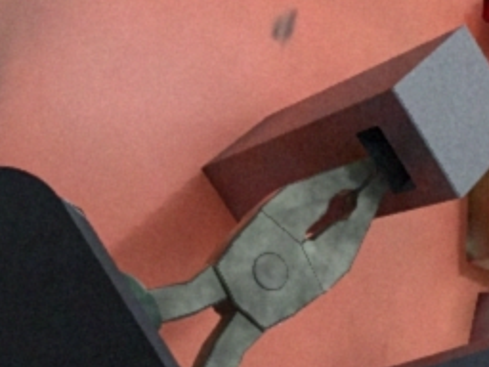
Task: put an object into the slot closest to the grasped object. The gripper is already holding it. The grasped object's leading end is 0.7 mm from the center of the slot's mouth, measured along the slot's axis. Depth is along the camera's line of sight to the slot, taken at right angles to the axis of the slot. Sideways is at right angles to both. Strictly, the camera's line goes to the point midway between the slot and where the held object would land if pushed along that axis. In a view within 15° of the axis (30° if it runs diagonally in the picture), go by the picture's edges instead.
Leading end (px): (375, 171)
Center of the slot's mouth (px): (386, 160)
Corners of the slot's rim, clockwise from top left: (354, 133), (378, 124), (417, 188), (393, 195)
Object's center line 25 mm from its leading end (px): (313, 228)
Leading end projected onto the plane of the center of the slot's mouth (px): (376, 170)
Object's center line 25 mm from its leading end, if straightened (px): (313, 229)

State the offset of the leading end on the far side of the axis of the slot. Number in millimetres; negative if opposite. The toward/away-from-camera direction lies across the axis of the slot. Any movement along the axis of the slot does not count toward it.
5.3

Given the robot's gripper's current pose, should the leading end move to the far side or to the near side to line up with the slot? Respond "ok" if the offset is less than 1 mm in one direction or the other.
Near side

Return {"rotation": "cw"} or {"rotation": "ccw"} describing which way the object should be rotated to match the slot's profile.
{"rotation": "cw"}

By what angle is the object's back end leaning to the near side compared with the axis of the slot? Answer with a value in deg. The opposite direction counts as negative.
1
